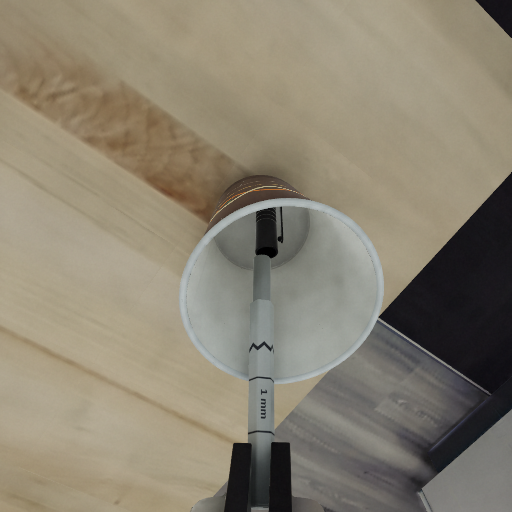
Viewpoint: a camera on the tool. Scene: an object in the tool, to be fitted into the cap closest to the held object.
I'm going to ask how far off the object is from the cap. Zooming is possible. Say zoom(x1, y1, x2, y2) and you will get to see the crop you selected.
zoom(210, 220, 310, 320)
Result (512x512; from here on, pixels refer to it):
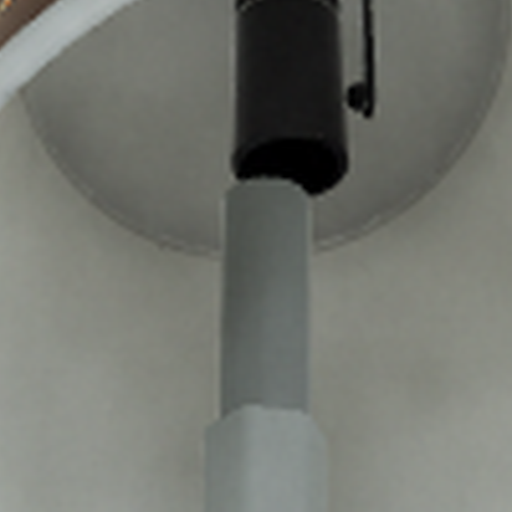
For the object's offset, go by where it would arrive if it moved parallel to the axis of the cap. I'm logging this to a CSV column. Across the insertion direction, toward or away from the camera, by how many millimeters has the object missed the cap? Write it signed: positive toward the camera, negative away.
3
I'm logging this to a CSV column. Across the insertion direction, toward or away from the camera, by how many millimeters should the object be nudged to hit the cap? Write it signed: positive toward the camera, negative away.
-3
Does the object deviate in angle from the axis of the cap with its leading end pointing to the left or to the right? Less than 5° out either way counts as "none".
none
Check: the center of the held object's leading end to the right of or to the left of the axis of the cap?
Left
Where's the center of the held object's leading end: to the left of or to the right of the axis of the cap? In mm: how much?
Left, 3 mm
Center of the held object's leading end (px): [266, 202]
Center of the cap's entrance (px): [290, 167]
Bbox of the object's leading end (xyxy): [222, 177, 309, 227]
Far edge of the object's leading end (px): [266, 227]
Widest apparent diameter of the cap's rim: 98 px
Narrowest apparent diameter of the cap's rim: 57 px
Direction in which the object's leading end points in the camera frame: [0.01, -0.82, 0.58]
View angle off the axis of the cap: 54°
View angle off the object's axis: 55°
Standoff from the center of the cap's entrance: 7 mm
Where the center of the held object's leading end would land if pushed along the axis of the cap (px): [265, 150]
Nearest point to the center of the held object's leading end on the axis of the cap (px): [291, 219]
